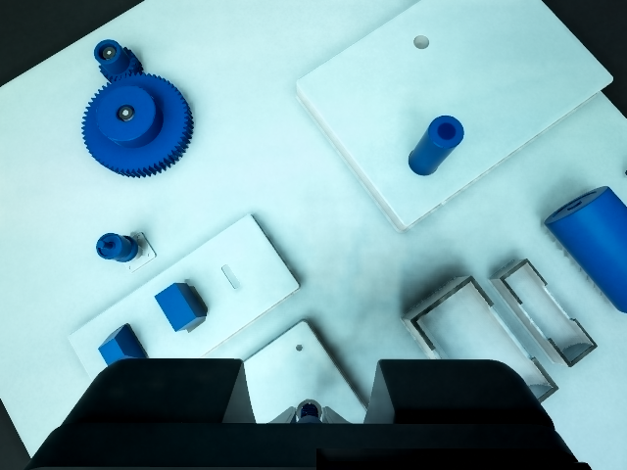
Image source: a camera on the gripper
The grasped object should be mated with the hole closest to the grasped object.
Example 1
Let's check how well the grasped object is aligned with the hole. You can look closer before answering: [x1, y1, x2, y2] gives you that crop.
[260, 360, 360, 460]
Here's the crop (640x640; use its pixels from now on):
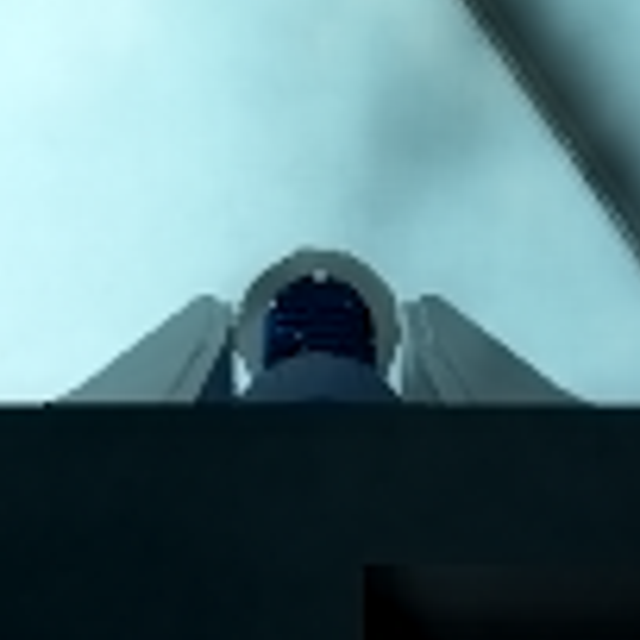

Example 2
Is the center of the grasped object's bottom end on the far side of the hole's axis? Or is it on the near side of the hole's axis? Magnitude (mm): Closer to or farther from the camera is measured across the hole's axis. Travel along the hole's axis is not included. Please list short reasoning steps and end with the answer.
Leading end at (318, 333), hole at (318, 333)
Gap along the axis ≈ 12.3 mm
Pushed straight in, it lands at (323, 282)
Its miss has a component of 51.1 px to the near side
Scale that way ≈ 13.44 px/mm
Offset = 51.1 / 13.44 = 3.8 mm
Answer: 3.8 mm to the near side

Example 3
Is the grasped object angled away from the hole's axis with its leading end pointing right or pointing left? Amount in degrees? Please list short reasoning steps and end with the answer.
Leading end at (318, 333)
10 mm back along its center line: (317, 388)
If it were straight, that would be at (314, 380)
The difference has a component of 3.1 px right
At about 14.35 px/mm, that's 3.1 / 14.35 = 0.2 mm
Its back end leans asin(0.2 / 10) = 1° that way, so its leading end points left
Answer: 1° left
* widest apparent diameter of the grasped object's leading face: 118 px
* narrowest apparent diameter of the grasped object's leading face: 111 px
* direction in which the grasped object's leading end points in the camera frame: [0.00, 0.12, 0.99]
